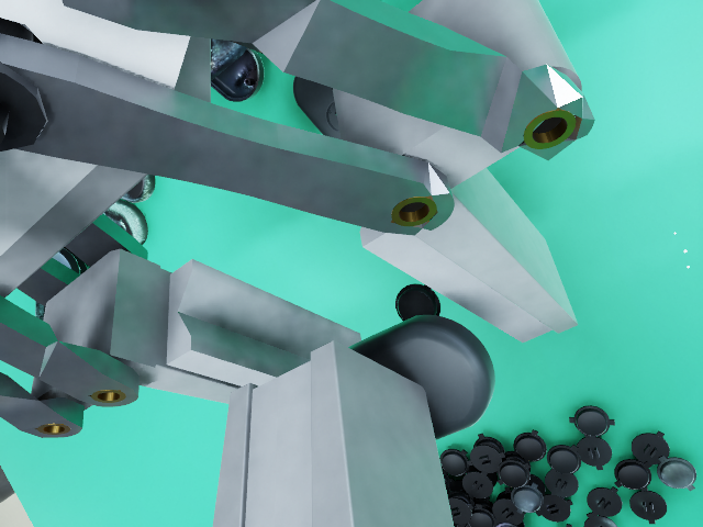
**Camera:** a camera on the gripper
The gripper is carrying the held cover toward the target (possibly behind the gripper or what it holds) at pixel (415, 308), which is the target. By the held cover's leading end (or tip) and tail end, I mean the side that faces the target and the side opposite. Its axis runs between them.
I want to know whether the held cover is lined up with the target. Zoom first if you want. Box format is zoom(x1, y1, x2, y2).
zoom(240, 220, 540, 520)
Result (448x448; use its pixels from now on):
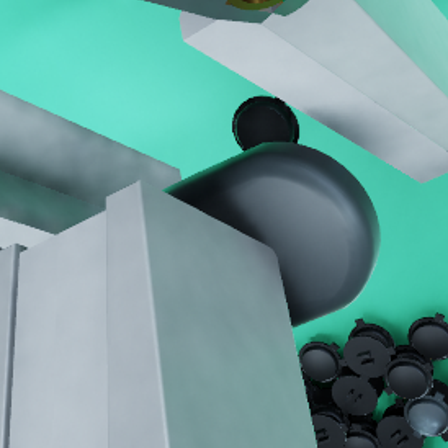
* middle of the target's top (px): (261, 133)
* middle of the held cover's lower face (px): (208, 260)
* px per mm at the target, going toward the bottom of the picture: 5.7
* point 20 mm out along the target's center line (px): (220, 180)
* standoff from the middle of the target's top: 40 mm
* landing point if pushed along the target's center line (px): (294, 145)
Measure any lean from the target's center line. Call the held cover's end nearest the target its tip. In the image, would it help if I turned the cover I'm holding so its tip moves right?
No
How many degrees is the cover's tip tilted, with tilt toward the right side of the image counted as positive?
2.1°
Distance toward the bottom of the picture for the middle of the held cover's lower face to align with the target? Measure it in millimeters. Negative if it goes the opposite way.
-1
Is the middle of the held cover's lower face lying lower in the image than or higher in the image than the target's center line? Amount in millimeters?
lower, 1 mm
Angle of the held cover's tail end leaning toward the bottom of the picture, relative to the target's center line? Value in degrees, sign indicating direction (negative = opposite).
-0.2
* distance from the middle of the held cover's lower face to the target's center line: 6 mm
